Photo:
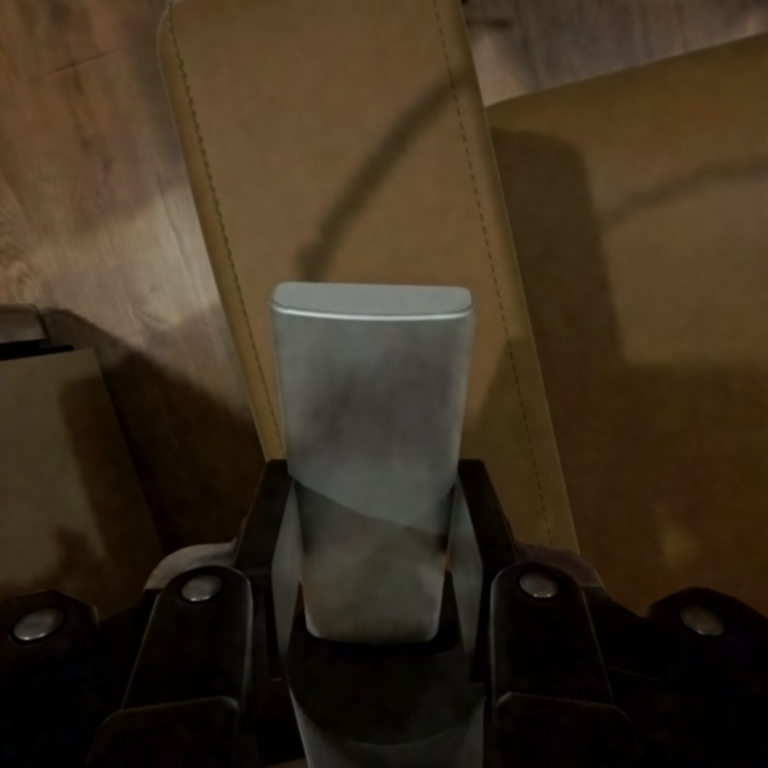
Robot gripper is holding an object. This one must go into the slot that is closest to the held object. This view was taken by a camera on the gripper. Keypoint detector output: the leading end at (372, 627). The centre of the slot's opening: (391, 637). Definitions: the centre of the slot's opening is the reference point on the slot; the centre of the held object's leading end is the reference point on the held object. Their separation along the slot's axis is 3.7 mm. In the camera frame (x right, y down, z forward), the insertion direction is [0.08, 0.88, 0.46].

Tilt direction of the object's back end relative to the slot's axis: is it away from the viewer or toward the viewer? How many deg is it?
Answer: Toward, 9 degrees
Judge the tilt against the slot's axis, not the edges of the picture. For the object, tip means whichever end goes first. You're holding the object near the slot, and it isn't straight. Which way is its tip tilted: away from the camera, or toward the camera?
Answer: away
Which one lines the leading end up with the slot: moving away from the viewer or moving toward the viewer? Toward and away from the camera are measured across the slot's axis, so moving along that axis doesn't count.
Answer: Toward
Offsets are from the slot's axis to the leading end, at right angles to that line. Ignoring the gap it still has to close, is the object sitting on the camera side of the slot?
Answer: No
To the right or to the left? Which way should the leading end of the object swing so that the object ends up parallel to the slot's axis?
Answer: Right
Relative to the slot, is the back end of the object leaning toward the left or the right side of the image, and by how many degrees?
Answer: Toward the right side, 4 degrees
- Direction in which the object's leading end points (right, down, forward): [-0.01, 0.80, 0.60]
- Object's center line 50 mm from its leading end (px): (372, 484)
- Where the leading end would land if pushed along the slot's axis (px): (373, 637)
